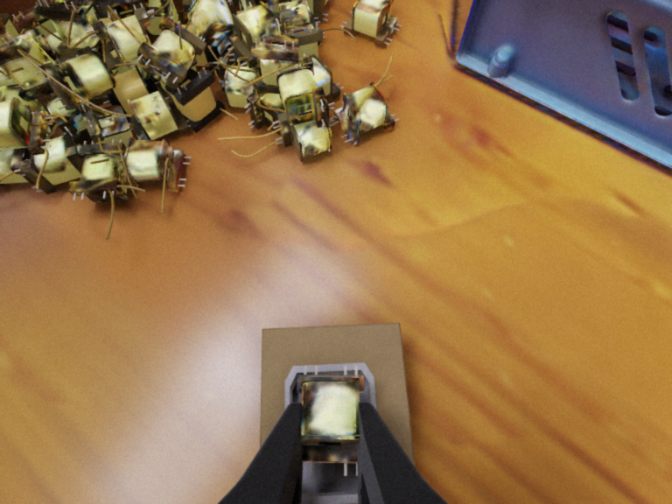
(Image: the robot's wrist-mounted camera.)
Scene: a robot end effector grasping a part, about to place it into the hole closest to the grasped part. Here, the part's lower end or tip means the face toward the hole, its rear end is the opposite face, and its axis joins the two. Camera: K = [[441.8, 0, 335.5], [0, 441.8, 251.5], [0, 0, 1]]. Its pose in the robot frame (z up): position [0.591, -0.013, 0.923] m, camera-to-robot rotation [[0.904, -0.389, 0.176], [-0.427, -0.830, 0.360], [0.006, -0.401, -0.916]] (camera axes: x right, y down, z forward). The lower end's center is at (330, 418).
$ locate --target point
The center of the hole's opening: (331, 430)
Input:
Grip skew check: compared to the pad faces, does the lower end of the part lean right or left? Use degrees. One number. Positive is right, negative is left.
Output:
1
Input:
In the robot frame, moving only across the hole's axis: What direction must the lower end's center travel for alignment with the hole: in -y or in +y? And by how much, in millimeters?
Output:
-y, 2 mm
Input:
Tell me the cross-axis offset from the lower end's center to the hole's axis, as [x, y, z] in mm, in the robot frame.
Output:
[-0.7, -2.3, 0.0]
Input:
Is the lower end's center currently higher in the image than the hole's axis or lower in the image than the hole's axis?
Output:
higher
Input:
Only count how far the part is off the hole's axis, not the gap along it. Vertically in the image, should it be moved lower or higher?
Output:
Lower
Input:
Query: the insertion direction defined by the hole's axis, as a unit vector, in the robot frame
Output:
[0.00, 0.00, -1.00]
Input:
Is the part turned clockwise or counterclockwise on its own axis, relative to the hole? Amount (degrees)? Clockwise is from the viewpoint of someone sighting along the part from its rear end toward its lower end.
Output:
clockwise, 3 degrees
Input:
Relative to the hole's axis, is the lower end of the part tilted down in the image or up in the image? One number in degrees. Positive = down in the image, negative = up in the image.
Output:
7
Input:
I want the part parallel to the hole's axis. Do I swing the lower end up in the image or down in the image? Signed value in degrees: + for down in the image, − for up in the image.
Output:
-7
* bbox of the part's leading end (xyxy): [293, 367, 365, 476]
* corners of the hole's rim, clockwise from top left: (289, 373), (368, 369), (377, 493), (290, 497)
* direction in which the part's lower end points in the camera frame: [-0.01, 0.51, 0.86]
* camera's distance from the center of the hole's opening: 12.7 cm
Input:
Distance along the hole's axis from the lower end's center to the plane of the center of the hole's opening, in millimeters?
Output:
Hard to tell from nearly end-on: roughly 5 to 19 mm. A side view would settle it.
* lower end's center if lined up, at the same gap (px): (331, 428)
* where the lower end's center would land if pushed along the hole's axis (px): (330, 420)
